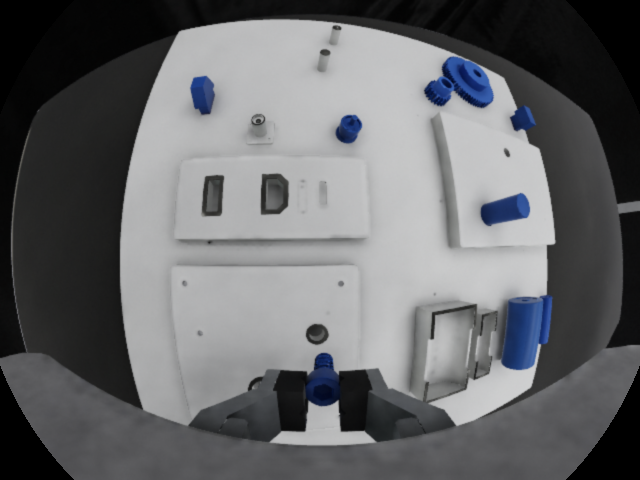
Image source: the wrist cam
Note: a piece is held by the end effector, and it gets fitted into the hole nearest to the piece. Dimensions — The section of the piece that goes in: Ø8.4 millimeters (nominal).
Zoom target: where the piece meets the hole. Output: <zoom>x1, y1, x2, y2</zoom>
<zoom>270, 310, 370, 410</zoom>
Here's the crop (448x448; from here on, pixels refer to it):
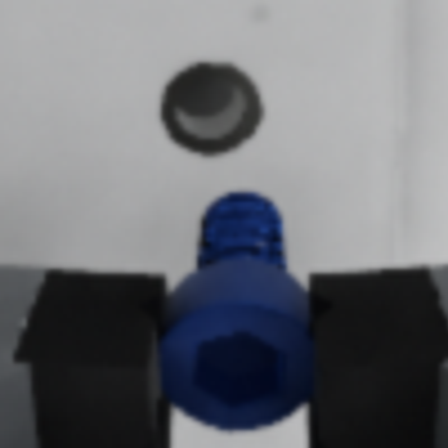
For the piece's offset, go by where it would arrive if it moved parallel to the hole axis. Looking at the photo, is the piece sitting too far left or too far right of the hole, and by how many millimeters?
Too far left, 1.4 mm
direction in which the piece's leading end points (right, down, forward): [0.03, 0.08, 1.00]
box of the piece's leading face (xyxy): [201, 189, 282, 260]
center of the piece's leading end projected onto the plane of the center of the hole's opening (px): [210, 138]
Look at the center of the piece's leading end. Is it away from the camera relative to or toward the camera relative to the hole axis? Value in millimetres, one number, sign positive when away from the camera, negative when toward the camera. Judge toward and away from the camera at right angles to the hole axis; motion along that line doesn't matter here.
3.6
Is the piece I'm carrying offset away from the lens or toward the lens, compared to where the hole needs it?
It's offset away from the lens.
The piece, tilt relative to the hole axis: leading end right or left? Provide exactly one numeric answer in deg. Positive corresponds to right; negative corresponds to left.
9
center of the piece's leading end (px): [241, 225]
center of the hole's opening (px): [211, 109]
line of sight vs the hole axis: 19°
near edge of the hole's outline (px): [200, 78]
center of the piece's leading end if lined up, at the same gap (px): [243, 191]
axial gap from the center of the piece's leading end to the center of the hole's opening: 28.2 mm
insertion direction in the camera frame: [-0.13, 0.09, 0.99]
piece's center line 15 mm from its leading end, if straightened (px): [265, 289]
